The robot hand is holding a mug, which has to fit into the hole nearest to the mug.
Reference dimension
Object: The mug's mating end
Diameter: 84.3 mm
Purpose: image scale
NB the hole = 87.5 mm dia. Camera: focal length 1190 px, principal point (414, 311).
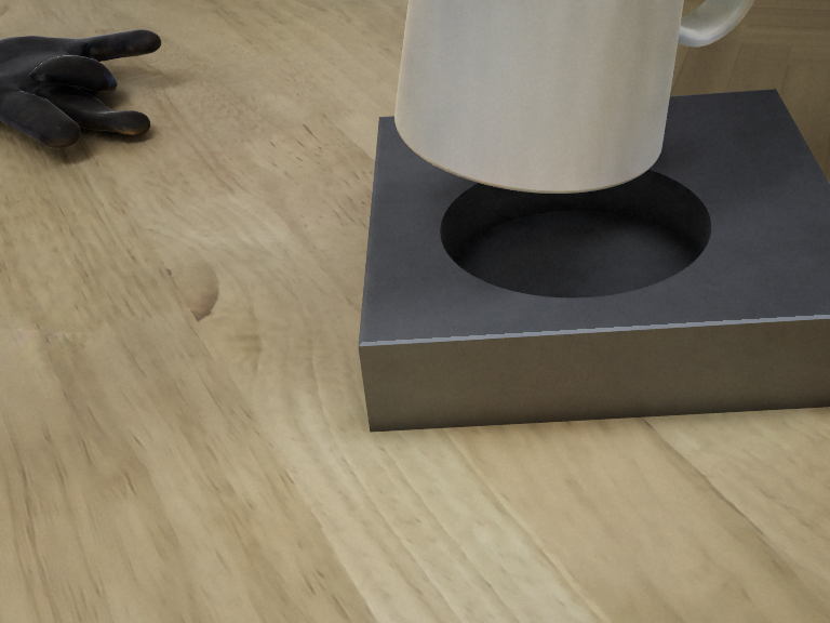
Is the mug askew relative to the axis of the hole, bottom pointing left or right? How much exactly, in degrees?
Left, 9 deg
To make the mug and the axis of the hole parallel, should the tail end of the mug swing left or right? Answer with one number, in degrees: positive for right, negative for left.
-9
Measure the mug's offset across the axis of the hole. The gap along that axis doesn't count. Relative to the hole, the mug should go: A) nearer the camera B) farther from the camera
A
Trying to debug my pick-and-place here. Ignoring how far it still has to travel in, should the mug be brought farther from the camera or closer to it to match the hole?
Closer
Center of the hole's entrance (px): (573, 222)
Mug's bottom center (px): (527, 129)
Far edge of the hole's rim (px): (570, 160)
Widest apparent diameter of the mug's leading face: 267 px
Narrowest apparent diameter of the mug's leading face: 119 px
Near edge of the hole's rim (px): (577, 298)
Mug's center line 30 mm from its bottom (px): (539, 39)
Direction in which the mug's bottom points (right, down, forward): [-0.07, 0.81, 0.58]
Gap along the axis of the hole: 32 mm
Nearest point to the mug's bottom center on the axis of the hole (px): (572, 133)
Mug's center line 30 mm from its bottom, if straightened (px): (524, 38)
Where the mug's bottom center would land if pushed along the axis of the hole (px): (530, 217)
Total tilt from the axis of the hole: 9 deg
